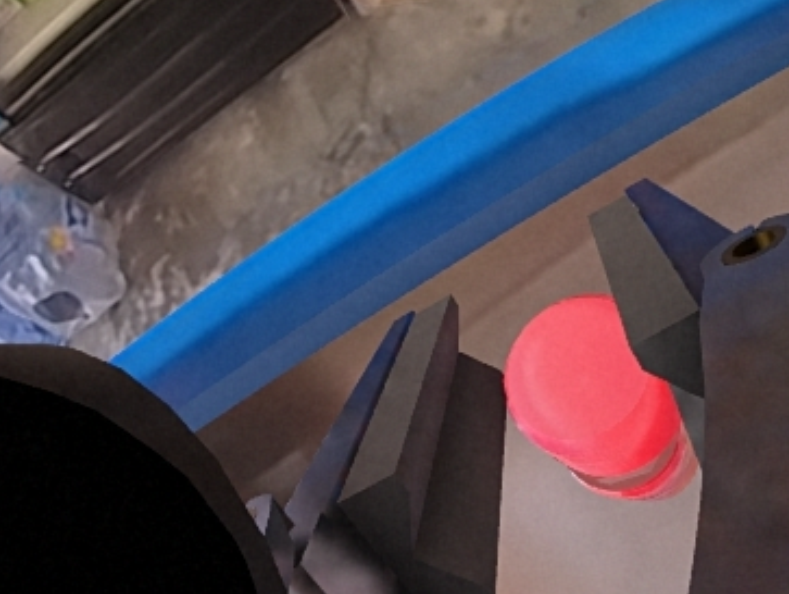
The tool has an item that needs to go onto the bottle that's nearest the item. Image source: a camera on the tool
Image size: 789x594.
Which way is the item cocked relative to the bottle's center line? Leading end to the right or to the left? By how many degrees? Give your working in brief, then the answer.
Leading end at (610,400)
20 mm back along its center line: (575,365)
If it were straight, that would be at (590,383)
The difference has a component of 15.1 px to the left
At about 6.02 px/mm, that's 15.1 / 6.02 = 2.5 mm
Its rear end leans asin(2.5 / 20) = 7° that way, so its leading end points to the right
Answer: right, 7°
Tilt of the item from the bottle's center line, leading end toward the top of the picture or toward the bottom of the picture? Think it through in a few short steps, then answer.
Leading end at (610,400)
20 mm back along its center line: (575,365)
If it were straight, that would be at (590,383)
The difference has a component of 19.0 px toward the top of the picture
At about 6.03 px/mm, that's 19.0 / 6.03 = 3.2 mm
Its rear end leans asin(3.2 / 20) = 9° that way, so its leading end points toward the bottom of the picture
Answer: down
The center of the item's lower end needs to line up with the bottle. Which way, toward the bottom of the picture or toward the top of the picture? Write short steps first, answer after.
Leading end at (610,400), bottle at (601,418)
Gap along the axis ≈ 3.1 mm
Pushed straight on, it lands at (613,403)
Its miss has a component of 14.7 px toward the top of the picture
Scale that way ≈ 5.2 px/mm
Offset = 14.7 / 5.2 = 2.8 mm
Answer: down
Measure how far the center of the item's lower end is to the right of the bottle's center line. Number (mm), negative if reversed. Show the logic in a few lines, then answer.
Leading end at (610,400), bottle at (601,418)
Gap along the axis ≈ 3.1 mm
Pushed straight on, it lands at (613,403)
Its miss has a component of 11.8 px to the right
Scale that way ≈ 5.18 px/mm
Offset = 11.8 / 5.18 = 2.3 mm
Answer: +2.3
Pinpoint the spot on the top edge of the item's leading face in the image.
(612,329)
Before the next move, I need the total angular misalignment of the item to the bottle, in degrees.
12°
